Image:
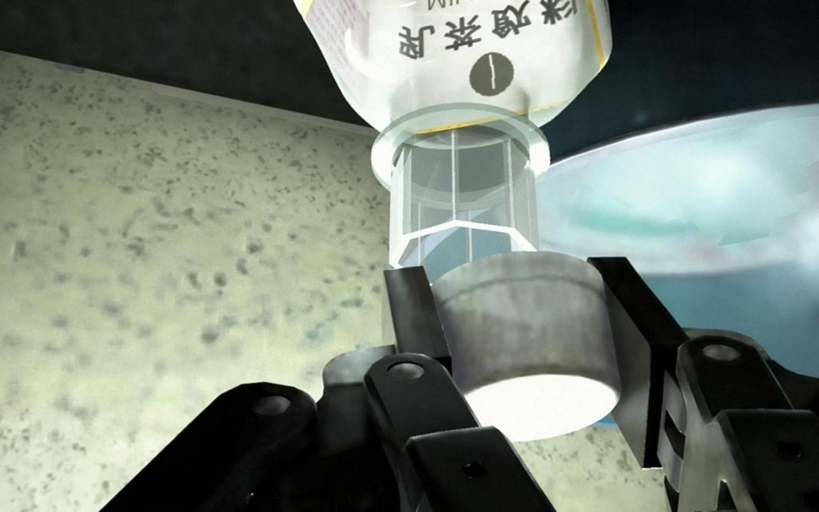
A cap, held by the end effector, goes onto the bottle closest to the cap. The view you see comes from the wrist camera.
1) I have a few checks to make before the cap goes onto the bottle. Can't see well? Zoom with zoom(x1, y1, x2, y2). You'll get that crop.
zoom(340, 132, 720, 512)
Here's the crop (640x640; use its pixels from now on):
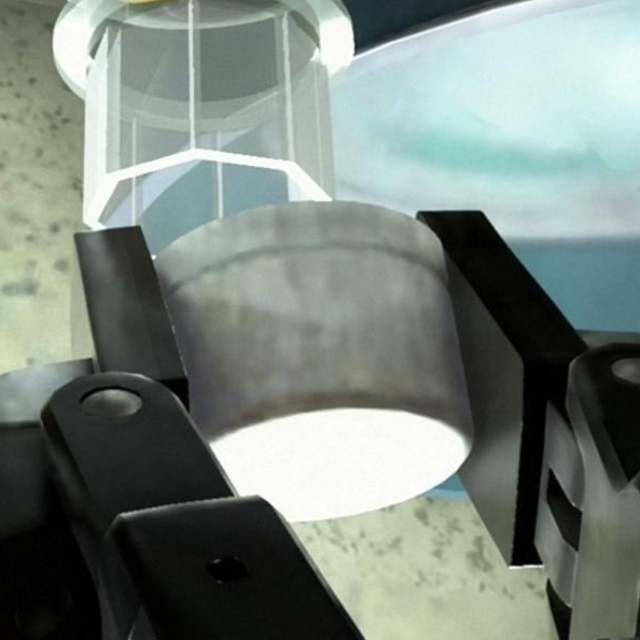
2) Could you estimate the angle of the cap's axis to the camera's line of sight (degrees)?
64
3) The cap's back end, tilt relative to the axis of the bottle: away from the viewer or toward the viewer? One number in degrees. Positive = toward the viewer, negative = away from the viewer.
0
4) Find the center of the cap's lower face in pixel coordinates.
[290, 272]
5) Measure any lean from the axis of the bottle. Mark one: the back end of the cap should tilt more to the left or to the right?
left
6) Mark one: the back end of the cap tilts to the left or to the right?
right
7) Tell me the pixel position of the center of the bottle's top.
[208, 214]
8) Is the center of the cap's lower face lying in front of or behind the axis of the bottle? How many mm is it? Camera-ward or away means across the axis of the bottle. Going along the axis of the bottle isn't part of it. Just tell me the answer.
3 mm behind
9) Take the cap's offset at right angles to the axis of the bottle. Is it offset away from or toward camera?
Away
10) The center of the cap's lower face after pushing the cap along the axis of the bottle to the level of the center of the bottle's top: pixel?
[288, 225]
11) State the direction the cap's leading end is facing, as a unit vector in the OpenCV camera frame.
[-0.08, -0.87, 0.49]
